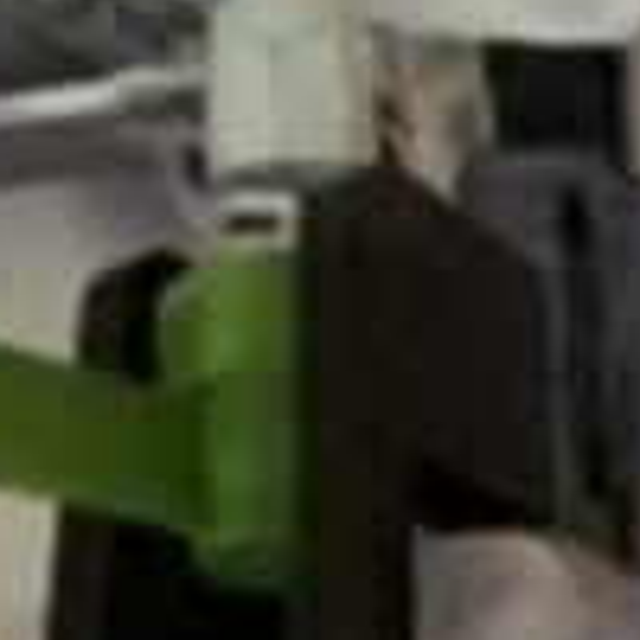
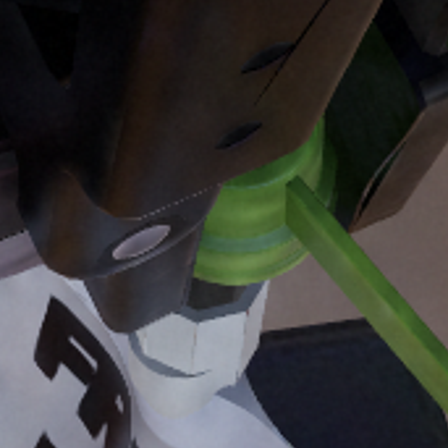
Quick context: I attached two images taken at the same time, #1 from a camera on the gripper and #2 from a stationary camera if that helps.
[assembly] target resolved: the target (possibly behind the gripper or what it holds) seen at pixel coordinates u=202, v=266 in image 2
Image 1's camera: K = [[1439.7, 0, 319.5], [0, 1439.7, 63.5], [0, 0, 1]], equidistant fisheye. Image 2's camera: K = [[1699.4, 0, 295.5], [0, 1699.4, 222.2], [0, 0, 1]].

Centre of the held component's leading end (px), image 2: [234, 186]
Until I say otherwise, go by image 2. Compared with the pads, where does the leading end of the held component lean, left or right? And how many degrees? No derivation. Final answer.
Right, 5 deg
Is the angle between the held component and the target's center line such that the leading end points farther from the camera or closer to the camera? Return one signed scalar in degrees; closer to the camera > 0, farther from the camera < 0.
-23
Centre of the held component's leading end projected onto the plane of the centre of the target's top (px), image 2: [225, 249]
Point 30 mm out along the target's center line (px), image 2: [232, 37]
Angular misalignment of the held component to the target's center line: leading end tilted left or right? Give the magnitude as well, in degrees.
Right, 2 deg
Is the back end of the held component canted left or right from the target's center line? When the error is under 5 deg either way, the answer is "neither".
neither
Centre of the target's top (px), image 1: [293, 177]
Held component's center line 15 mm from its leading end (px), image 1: [289, 498]
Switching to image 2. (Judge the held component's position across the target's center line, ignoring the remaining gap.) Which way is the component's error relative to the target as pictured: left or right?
Right
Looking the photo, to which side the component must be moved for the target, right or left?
Left
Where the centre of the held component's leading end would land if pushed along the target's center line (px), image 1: [271, 185]
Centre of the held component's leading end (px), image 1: [279, 307]
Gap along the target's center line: 9.2 mm
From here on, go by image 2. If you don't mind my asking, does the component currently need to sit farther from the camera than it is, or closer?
closer
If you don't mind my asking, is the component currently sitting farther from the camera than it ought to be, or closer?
farther
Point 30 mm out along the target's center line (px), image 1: [320, 592]
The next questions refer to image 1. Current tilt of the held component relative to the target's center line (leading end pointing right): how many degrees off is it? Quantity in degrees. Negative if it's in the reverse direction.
0
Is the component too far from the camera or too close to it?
Too far from the camera, by 2.5 mm.
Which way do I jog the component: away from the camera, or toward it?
toward
